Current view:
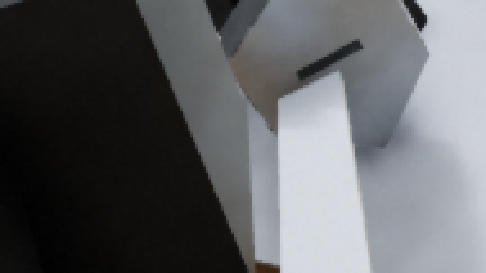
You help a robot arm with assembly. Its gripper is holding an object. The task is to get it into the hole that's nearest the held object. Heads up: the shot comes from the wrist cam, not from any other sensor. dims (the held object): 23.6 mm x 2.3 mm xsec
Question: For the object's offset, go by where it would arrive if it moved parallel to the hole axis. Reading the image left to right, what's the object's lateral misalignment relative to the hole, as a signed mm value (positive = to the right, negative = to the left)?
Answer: -9.1 mm
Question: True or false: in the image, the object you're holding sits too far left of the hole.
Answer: True
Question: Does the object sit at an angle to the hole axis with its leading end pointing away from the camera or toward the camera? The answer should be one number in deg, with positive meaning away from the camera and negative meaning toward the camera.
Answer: 11
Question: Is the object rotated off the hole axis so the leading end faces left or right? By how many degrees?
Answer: 5° right
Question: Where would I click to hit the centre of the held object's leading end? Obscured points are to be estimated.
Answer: [309, 87]
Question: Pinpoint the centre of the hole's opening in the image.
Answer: [328, 60]
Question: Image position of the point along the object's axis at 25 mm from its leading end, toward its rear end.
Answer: [313, 123]
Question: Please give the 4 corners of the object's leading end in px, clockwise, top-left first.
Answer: [277, 100], [338, 69], [342, 75], [281, 105]
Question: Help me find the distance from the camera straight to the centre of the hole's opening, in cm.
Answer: 35.8 cm
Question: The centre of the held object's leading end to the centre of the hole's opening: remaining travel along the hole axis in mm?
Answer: 13.1 mm
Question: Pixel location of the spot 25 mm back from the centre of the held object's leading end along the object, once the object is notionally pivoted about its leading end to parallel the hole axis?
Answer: [322, 133]
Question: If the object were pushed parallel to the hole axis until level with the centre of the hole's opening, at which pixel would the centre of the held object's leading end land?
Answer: [303, 66]
